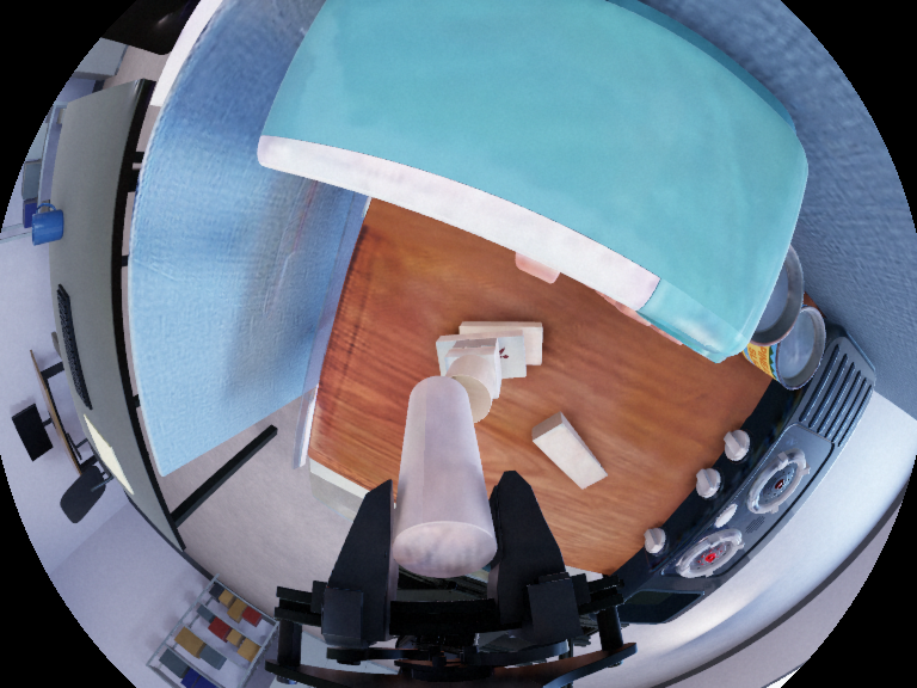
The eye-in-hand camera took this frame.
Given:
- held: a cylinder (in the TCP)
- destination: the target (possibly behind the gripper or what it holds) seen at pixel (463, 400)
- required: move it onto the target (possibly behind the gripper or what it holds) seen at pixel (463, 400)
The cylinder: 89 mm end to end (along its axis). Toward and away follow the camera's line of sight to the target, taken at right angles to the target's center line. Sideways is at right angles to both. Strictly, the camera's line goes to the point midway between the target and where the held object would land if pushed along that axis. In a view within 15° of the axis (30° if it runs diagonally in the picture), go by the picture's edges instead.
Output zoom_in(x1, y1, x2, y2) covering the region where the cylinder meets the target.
zoom_in(270, 270, 580, 580)
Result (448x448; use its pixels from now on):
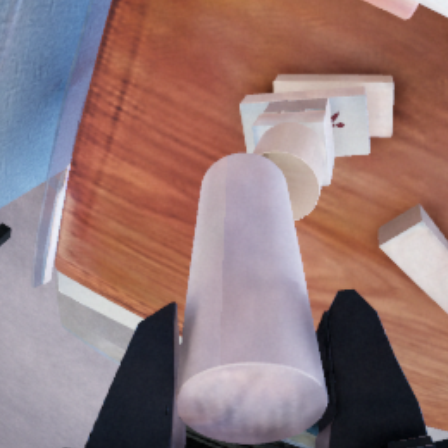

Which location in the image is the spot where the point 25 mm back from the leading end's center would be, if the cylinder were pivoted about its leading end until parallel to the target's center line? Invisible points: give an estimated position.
(224, 230)

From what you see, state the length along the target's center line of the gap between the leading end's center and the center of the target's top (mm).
9.0

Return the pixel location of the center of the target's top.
(279, 188)

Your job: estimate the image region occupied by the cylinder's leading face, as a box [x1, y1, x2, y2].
[201, 152, 286, 226]

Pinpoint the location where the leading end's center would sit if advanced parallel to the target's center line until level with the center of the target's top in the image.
(250, 179)

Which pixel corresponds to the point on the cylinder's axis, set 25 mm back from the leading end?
(245, 231)

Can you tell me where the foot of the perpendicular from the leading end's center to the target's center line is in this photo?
(274, 200)
